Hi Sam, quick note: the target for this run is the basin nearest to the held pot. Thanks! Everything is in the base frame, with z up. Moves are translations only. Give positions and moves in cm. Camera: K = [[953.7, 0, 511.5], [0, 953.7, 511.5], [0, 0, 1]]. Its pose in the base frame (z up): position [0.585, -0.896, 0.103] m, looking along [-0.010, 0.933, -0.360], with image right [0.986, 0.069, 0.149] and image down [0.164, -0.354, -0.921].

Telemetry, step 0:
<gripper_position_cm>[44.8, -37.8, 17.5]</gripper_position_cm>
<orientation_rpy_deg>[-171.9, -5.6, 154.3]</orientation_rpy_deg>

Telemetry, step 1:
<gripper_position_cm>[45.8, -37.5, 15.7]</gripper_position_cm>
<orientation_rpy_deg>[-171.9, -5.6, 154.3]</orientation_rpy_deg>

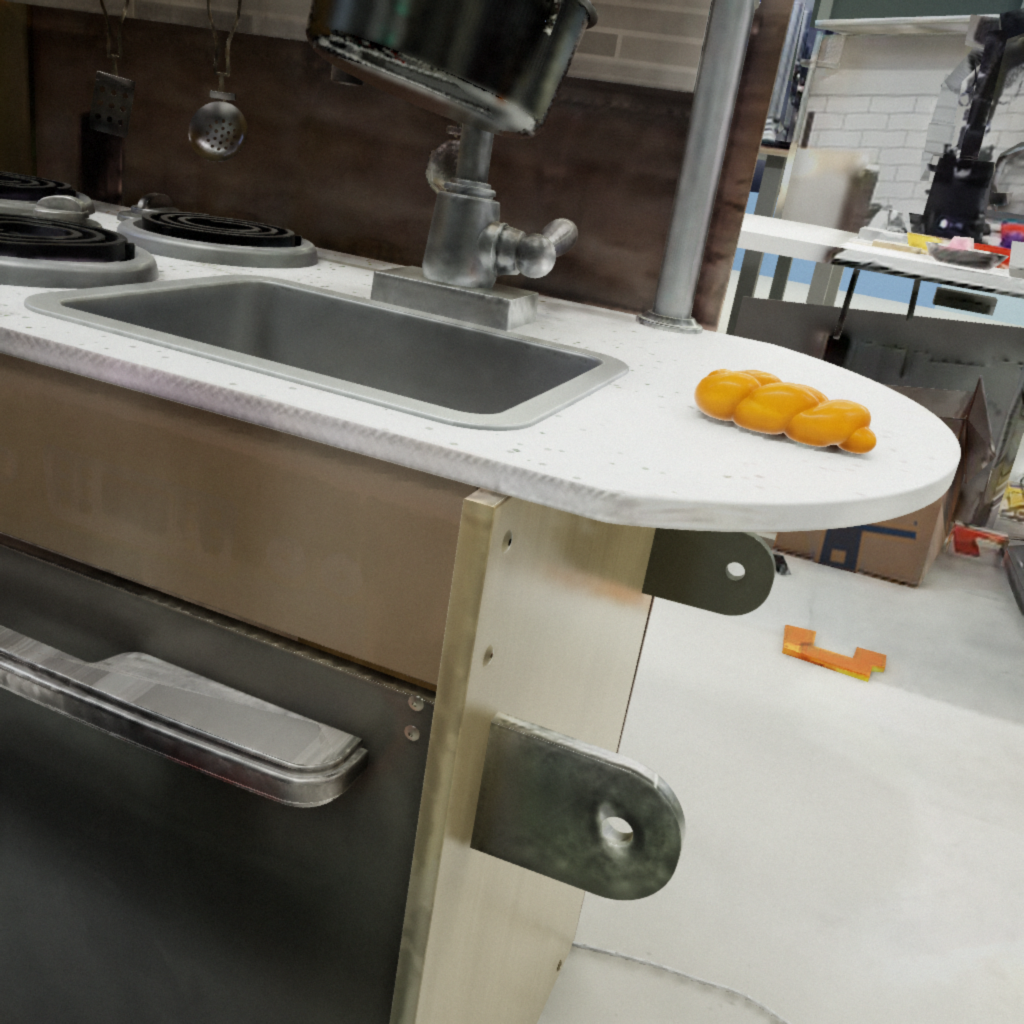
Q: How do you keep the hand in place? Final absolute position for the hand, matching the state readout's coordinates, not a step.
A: [45.8, -37.5, 15.7]
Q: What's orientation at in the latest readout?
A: [-171.9, -5.6, 154.3]
